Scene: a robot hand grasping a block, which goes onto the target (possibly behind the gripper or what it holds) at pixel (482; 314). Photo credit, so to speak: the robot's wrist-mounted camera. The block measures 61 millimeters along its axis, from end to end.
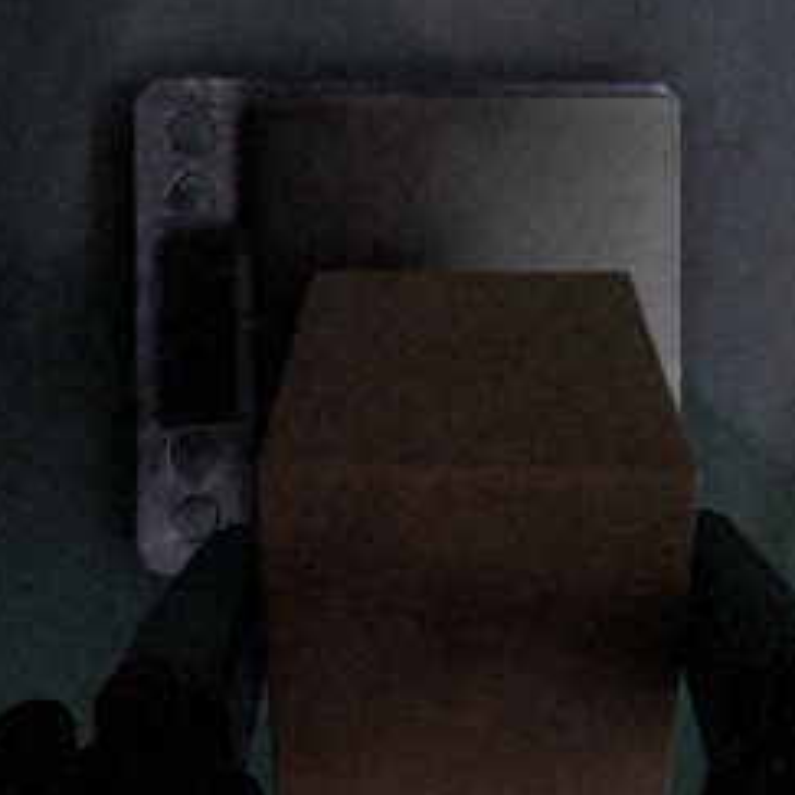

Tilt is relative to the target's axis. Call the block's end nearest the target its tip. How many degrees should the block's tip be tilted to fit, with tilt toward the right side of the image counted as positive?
-14°
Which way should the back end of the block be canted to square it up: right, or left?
It should be canted right.
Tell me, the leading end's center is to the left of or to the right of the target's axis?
left
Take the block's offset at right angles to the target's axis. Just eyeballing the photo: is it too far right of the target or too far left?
It's too far left.
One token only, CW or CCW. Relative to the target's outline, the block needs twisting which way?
CW
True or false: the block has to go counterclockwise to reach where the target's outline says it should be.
False.
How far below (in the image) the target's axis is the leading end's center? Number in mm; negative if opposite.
13.0
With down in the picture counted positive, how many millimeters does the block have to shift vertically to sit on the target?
-13.0 mm
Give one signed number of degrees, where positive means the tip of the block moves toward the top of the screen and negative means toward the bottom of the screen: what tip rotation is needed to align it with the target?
-18
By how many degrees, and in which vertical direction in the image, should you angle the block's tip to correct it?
18° down
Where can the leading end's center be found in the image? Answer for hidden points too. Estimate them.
x=470, y=409
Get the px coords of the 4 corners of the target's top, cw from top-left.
x=249, y=89, x=683, y=92, x=685, y=511, x=254, y=565
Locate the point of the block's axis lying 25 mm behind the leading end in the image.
x=473, y=490
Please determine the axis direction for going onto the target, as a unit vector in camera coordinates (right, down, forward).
[-0.30, -0.01, 0.95]
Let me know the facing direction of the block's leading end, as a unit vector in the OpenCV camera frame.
[-0.05, -0.33, 0.94]
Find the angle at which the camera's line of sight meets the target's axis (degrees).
19
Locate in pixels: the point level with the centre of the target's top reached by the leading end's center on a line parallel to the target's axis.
x=433, y=375
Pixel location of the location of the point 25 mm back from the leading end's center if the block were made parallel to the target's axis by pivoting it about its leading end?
x=510, y=445
